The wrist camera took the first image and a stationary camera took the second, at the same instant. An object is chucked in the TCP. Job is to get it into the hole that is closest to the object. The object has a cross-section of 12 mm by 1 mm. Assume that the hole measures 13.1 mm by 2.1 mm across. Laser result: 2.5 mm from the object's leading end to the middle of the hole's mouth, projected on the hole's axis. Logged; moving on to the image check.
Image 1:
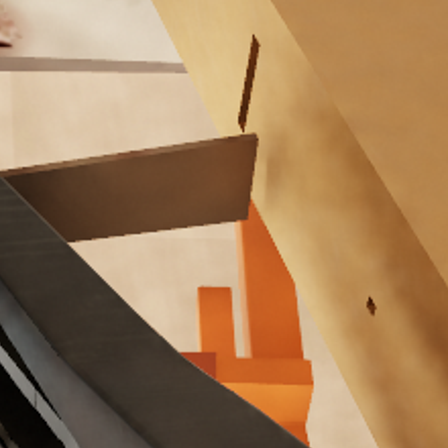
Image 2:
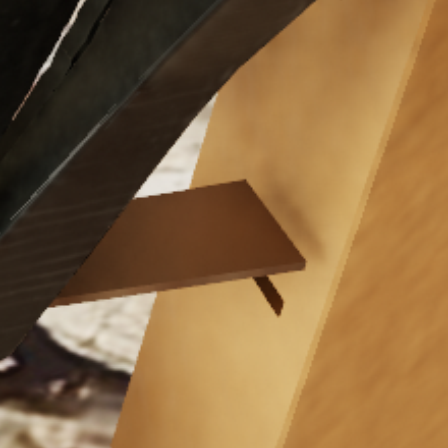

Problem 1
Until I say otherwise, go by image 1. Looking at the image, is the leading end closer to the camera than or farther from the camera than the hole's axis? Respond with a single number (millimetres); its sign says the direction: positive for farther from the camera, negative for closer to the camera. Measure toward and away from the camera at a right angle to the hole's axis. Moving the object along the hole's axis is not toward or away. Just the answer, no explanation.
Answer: -3.5

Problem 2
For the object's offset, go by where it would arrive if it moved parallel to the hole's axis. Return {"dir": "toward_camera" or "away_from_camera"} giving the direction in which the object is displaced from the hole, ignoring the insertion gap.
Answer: {"dir": "toward_camera"}

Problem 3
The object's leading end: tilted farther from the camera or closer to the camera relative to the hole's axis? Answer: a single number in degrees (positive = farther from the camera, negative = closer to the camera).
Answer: -1.7

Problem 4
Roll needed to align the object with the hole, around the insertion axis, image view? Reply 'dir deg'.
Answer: cw 2.1

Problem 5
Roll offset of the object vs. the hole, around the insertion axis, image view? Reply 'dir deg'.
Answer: ccw 2.1
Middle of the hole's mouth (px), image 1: (248, 84)
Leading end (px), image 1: (251, 177)
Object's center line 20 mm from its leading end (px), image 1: (73, 204)
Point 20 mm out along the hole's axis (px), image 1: (76, 108)
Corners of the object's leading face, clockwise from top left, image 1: (256, 132), (259, 138), (247, 220), (244, 214)
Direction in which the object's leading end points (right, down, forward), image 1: [0.97, -0.13, 0.19]
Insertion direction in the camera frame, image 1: [0.97, -0.13, 0.22]
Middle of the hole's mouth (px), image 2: (251, 263)
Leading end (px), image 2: (275, 224)
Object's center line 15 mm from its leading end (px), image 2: (129, 249)
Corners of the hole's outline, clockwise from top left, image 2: (224, 209), (284, 301), (278, 318), (218, 225)
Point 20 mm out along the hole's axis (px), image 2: (59, 290)
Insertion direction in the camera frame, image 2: [0.86, -0.12, 0.49]
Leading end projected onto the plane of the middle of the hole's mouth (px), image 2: (298, 220)
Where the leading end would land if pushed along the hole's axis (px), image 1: (273, 174)
